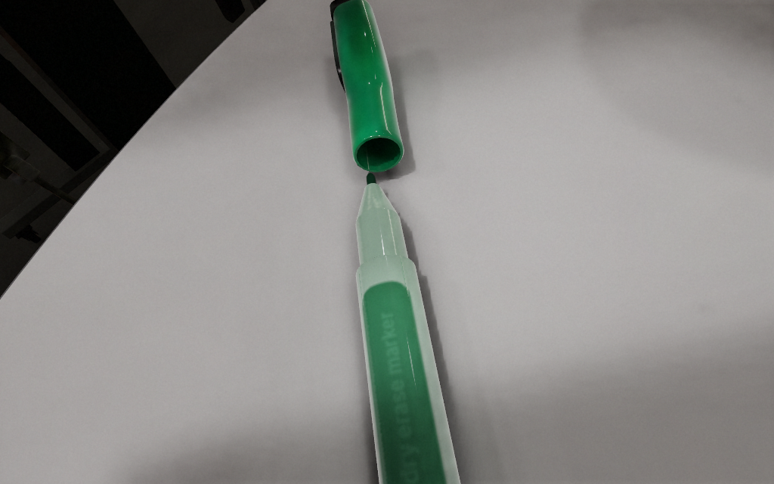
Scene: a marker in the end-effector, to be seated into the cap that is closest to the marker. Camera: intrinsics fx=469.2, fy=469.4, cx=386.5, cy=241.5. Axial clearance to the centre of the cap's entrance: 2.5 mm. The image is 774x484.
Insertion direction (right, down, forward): [-0.13, -0.80, 0.58]
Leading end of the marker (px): (369, 170)
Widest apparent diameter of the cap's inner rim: 44 px
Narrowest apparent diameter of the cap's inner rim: 32 px

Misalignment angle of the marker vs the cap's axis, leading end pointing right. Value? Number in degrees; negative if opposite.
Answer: 0

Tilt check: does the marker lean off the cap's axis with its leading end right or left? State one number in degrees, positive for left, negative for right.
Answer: 0

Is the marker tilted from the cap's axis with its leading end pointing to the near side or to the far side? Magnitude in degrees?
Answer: 1° to the far side
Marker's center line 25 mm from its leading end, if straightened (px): (385, 274)
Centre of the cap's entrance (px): (378, 154)
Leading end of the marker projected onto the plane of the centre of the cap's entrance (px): (368, 161)

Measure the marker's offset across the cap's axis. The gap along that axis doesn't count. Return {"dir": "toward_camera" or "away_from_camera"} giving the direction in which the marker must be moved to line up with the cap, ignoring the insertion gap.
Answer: {"dir": "toward_camera"}

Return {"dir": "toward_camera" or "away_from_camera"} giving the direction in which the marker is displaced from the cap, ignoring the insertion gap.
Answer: {"dir": "away_from_camera"}
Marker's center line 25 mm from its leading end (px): (385, 272)
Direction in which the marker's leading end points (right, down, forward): [-0.13, -0.79, 0.60]

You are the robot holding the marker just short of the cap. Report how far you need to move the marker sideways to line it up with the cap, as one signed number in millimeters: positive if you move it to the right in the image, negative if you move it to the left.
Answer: +2 mm

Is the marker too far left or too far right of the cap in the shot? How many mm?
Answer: Left, 2 mm
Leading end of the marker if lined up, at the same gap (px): (380, 163)
